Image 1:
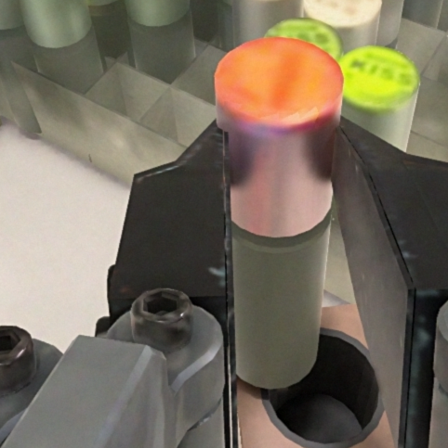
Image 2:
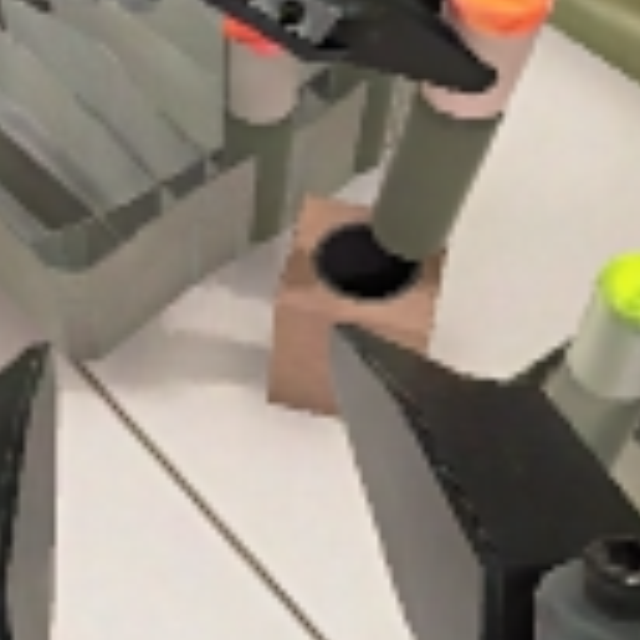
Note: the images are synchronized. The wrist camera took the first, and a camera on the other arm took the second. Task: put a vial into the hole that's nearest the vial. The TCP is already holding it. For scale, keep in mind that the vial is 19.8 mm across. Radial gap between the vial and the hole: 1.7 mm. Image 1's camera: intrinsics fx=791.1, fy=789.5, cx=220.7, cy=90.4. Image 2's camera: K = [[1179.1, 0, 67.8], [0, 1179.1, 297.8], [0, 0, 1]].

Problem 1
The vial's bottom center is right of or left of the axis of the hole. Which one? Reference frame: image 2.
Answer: right
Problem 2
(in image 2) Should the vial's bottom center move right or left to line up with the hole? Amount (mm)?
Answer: left, 8 mm
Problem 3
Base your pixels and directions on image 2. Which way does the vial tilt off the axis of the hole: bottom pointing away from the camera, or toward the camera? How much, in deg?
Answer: away, 1.8°
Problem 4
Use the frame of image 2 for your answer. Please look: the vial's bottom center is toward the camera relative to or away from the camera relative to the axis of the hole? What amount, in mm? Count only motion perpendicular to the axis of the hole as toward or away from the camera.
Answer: away, 10 mm
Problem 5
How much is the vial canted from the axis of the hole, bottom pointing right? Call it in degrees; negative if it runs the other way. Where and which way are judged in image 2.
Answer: -6.2
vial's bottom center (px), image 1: x=270, y=350
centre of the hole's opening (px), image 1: x=322, y=386
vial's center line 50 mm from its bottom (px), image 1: x=275, y=195
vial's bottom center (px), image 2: x=408, y=230
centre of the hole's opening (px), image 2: x=367, y=261
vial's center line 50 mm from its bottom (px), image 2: x=464, y=87
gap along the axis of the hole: 3 mm
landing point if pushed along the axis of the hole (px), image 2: x=406, y=237
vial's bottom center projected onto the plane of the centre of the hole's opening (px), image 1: x=270, y=355
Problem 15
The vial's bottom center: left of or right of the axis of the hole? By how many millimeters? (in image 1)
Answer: left, 12 mm
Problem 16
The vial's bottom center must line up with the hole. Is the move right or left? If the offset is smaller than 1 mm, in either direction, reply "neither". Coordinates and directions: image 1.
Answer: right
